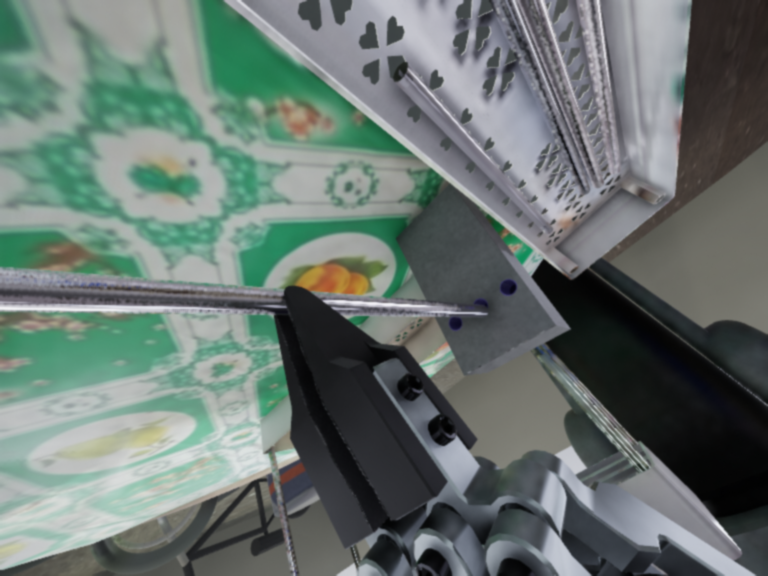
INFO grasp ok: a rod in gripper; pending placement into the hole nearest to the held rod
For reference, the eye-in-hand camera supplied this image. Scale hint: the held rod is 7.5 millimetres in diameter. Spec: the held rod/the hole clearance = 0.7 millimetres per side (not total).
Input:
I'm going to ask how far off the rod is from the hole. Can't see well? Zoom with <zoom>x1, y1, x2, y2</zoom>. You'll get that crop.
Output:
<zoom>420, 260, 520, 360</zoom>
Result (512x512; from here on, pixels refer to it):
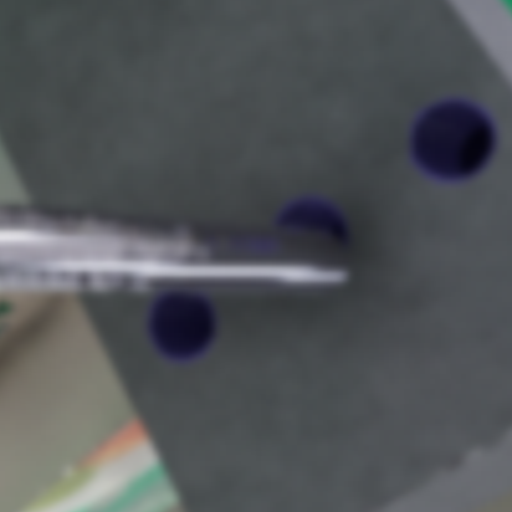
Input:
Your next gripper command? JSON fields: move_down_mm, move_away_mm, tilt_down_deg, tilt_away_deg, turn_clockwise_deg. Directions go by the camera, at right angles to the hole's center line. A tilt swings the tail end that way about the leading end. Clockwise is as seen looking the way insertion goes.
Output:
{"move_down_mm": -2.6, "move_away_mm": 4.0, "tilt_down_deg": -5, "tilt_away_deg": 0, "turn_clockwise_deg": 0}
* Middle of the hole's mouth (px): (308, 236)
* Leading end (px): (317, 261)
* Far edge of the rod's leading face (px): (287, 254)
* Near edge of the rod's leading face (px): (347, 268)
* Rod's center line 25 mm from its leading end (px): (205, 256)
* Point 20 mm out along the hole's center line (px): (227, 216)
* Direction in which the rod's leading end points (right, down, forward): [0.71, 0.08, 0.70]
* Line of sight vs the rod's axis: 26°
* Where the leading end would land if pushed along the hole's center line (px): (335, 265)
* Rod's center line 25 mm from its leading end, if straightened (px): (210, 237)
